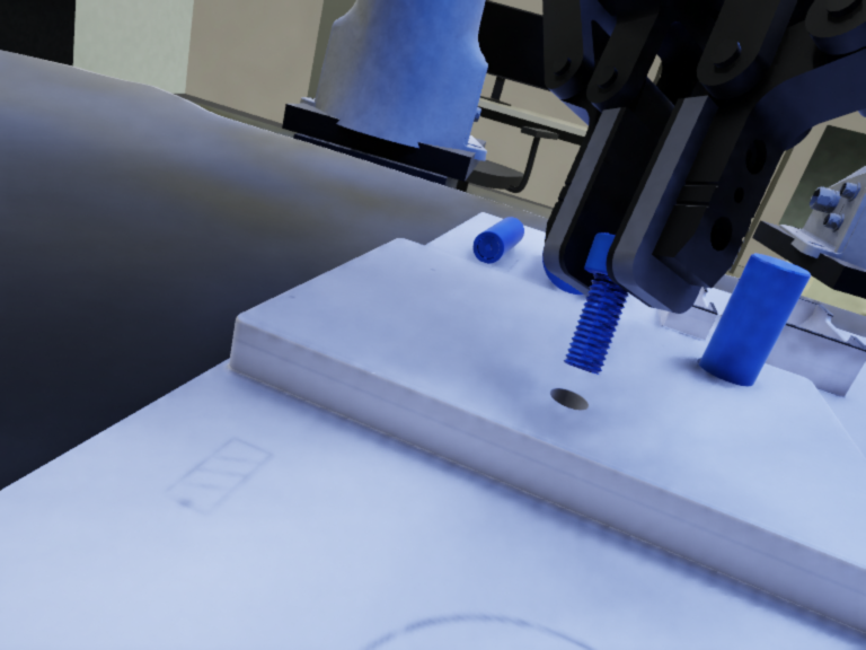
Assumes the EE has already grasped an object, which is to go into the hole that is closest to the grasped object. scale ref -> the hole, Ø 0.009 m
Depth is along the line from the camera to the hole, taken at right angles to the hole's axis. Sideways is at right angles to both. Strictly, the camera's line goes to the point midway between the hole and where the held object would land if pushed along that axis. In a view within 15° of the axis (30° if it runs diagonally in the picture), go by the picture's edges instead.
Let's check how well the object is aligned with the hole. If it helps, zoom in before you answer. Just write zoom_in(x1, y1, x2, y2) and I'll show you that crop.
zoom_in(450, 250, 680, 480)
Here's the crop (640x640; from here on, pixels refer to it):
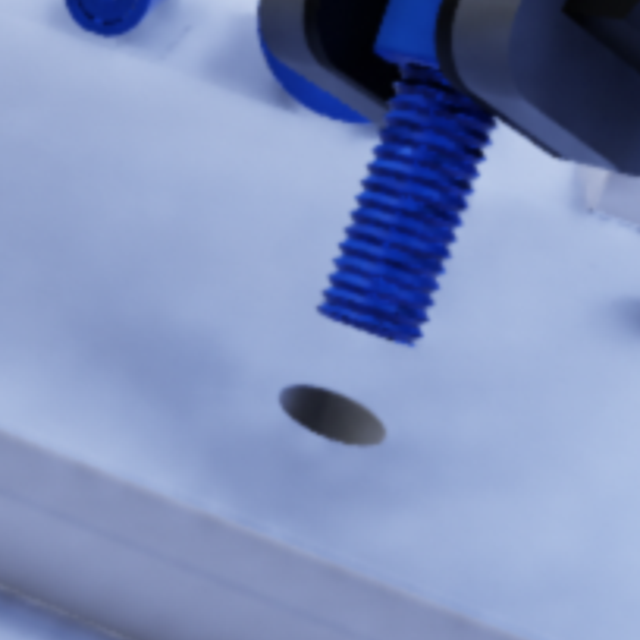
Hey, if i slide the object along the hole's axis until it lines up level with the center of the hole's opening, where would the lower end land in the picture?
(320, 444)
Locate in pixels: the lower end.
(366, 329)
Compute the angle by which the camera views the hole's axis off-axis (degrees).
65
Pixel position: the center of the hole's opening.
(332, 413)
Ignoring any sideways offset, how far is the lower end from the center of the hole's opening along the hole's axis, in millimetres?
10 mm
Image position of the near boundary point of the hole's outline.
(323, 435)
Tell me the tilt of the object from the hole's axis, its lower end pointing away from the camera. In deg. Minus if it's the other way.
-18
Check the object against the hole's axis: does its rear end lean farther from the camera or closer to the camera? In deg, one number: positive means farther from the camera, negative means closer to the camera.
18
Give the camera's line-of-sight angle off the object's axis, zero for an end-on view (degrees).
87
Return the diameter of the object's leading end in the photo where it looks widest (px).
113
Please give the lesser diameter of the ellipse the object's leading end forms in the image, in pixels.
6
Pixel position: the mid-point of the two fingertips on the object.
(484, 20)
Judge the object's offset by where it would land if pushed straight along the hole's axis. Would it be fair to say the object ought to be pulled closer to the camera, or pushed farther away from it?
pushed
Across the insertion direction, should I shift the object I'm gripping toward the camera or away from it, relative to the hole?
I should shift it away from the camera.
